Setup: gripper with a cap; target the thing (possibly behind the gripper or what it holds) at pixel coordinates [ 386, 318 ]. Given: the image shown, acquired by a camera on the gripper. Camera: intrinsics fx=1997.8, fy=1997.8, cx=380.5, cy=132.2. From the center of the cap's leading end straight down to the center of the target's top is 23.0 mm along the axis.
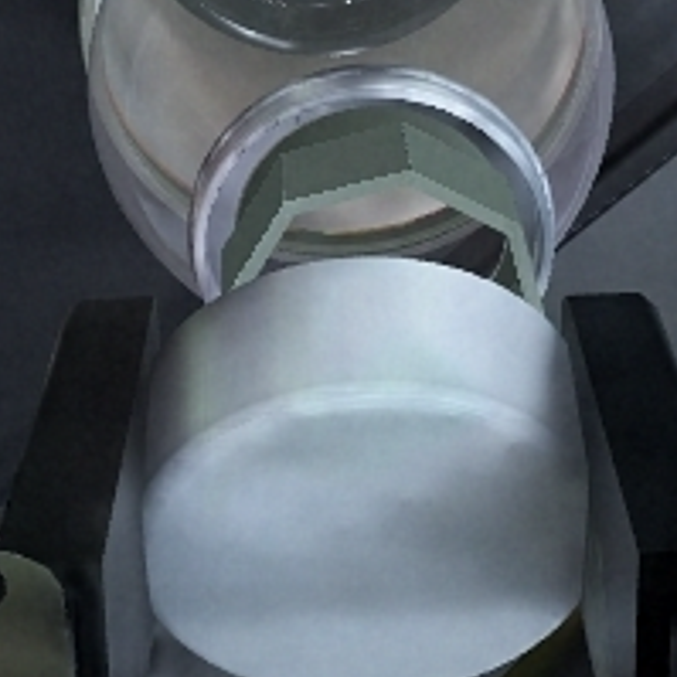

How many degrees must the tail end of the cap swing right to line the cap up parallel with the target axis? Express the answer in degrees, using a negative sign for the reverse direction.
2
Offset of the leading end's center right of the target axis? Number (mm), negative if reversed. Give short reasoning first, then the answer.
Leading end at (361, 420), target at (386, 318)
Gap along the axis ≈ 23.0 mm
Pushed straight on, it lands at (346, 276)
Its miss has a component of 34.9 px left
Scale that way ≈ 11.42 px/mm
Offset = 34.9 / 11.42 = 3.1 mm
So: -3.1
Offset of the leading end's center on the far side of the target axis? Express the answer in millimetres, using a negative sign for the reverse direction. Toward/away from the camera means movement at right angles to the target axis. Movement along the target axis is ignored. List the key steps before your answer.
Leading end at (361, 420), target at (386, 318)
Gap along the axis ≈ 23.0 mm
Pushed straight on, it lands at (346, 276)
Its miss has a component of 45.6 px toward the camera
Scale that way ≈ 9.99 px/mm
Offset = 45.6 / 9.99 = 4.6 mm
So: -4.6
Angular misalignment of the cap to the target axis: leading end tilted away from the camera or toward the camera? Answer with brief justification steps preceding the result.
If it were straight, the cap would be seen about 33° from end-on
It's seen about 48° from end-on
Its tail end leans 48 - 33 = 15° away from the camera, so its leading end points toward the camera
So: toward
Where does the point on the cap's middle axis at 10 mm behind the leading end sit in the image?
(368, 522)
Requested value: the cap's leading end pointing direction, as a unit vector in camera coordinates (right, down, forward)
[-0.05, -0.63, 0.77]
